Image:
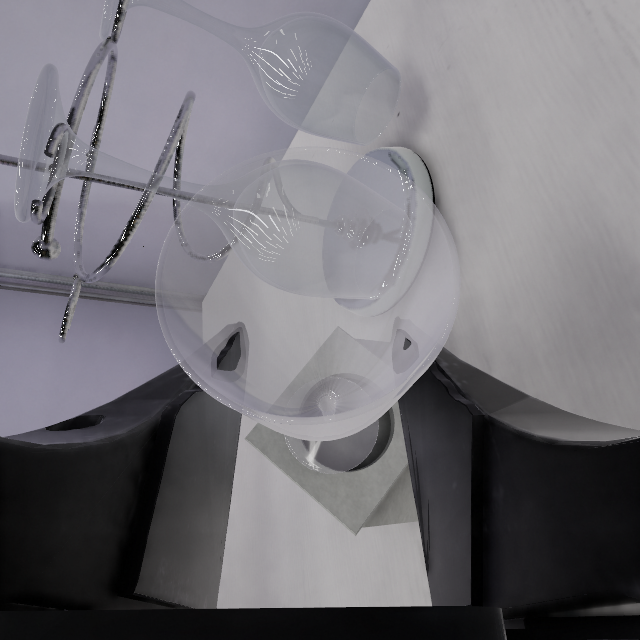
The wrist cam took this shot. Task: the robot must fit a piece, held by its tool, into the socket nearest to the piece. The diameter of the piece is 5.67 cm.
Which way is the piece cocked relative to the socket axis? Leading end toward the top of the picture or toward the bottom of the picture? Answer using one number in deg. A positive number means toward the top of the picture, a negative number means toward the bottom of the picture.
-3.8

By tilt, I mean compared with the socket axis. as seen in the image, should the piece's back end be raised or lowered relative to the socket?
it should be lowered.

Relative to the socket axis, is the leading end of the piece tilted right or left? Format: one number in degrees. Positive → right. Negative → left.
1.2

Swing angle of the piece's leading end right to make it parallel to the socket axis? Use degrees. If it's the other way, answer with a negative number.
-1.2

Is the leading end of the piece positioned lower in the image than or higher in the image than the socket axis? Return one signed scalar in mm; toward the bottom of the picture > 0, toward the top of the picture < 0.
2

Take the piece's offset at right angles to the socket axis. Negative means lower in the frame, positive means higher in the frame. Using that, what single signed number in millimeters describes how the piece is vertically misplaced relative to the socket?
-2 mm

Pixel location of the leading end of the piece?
(330, 423)

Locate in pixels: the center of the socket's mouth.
(346, 421)

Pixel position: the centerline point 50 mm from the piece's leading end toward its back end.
(328, 409)

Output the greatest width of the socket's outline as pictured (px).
99 px

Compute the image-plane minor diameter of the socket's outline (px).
96 px

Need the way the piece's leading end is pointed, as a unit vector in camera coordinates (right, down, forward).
[0.04, 0.35, 0.94]

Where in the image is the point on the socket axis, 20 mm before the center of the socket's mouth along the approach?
(347, 418)

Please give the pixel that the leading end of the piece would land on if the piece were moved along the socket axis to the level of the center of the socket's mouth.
(330, 424)

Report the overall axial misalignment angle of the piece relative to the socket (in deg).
4.0°
